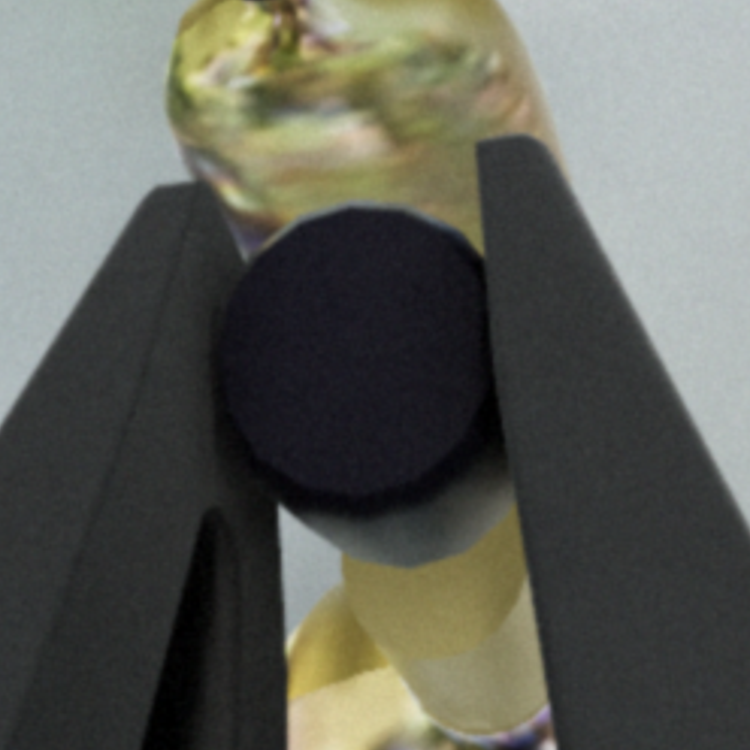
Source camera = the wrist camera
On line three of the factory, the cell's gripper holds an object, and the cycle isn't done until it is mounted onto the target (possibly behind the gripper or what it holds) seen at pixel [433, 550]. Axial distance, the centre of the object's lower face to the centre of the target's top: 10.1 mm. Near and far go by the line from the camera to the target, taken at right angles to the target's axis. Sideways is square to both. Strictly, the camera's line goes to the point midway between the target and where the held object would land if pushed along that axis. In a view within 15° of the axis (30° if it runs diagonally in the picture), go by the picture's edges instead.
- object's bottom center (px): (401, 416)
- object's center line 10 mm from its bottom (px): (369, 366)
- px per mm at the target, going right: 17.3
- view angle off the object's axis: 16°
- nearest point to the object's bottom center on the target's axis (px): (382, 471)
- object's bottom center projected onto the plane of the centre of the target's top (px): (449, 498)
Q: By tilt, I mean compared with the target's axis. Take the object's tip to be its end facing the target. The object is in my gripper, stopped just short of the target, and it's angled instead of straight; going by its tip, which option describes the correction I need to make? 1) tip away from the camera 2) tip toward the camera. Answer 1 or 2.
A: 2
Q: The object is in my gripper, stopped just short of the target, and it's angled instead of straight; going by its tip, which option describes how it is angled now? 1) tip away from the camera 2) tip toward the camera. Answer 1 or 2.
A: 1
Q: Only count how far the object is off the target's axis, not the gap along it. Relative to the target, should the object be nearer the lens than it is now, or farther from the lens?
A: Nearer
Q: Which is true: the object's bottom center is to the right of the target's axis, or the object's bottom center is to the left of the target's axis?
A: right
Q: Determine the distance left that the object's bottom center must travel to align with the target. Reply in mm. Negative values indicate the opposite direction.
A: 2
